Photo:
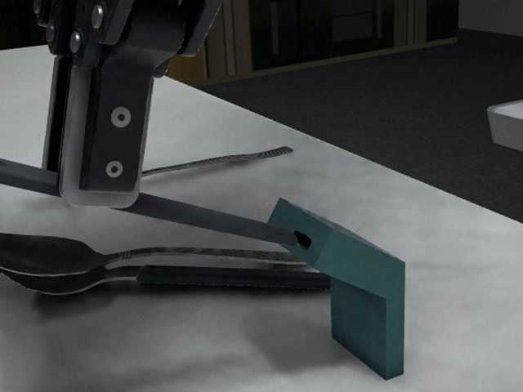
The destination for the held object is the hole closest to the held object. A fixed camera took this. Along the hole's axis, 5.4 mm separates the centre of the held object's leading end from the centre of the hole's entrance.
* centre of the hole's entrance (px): (301, 239)
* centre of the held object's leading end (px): (292, 237)
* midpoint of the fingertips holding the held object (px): (87, 193)
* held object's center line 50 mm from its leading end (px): (162, 207)
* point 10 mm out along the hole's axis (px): (279, 230)
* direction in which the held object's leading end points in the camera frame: [0.82, 0.21, 0.54]
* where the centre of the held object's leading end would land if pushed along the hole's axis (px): (303, 242)
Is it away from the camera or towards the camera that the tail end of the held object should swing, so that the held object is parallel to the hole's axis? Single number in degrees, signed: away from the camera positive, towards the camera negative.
-1
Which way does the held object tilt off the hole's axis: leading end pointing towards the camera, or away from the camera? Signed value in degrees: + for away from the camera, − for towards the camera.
-1
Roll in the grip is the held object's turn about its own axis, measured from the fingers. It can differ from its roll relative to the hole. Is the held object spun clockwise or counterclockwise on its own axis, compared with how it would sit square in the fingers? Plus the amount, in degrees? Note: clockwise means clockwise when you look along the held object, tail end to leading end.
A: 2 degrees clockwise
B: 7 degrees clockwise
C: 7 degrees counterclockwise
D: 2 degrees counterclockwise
B
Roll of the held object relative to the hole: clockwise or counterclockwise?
clockwise
